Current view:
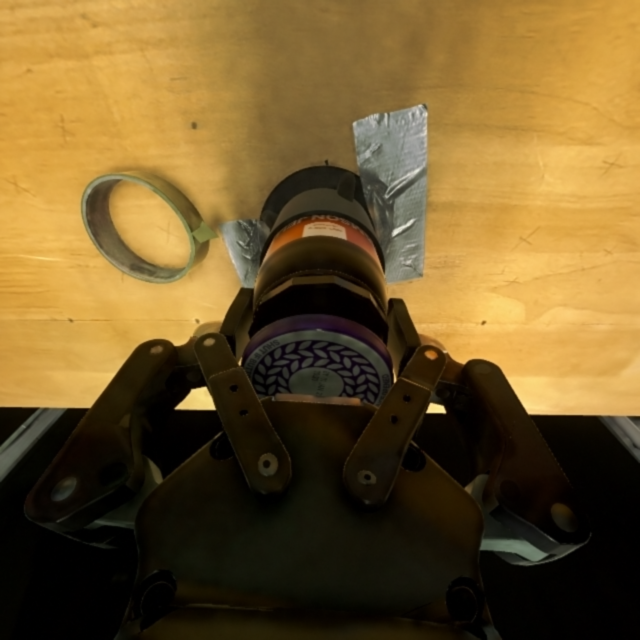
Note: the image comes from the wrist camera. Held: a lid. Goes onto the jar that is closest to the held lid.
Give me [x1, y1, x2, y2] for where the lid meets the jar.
[220, 240, 450, 470]
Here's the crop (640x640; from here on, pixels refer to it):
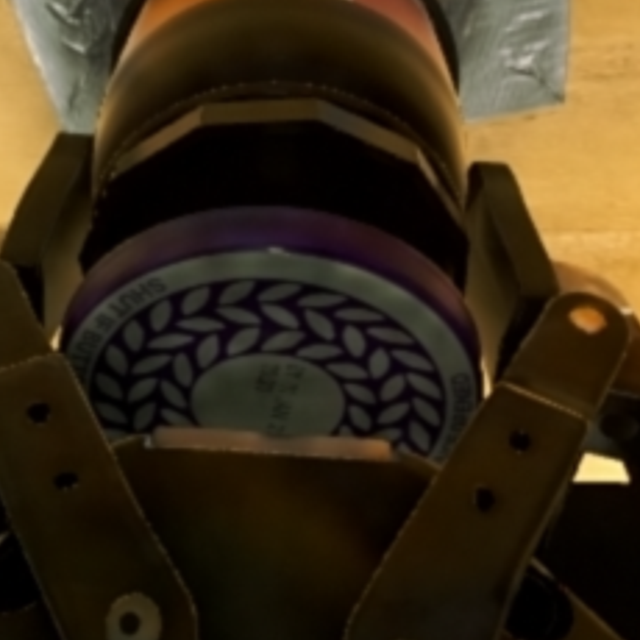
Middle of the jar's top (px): (274, 291)
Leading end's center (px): (269, 375)
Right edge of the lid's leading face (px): (477, 386)
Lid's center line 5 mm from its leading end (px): (267, 399)
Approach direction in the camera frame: [0.03, -0.58, 0.81]
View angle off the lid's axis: 47°
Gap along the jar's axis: 4.6 mm
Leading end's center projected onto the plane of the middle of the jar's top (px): (270, 355)
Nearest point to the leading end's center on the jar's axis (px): (274, 311)
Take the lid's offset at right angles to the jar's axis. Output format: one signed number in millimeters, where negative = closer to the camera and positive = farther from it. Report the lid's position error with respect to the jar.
14.1
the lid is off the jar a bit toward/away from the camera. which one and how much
away, 14.1 mm
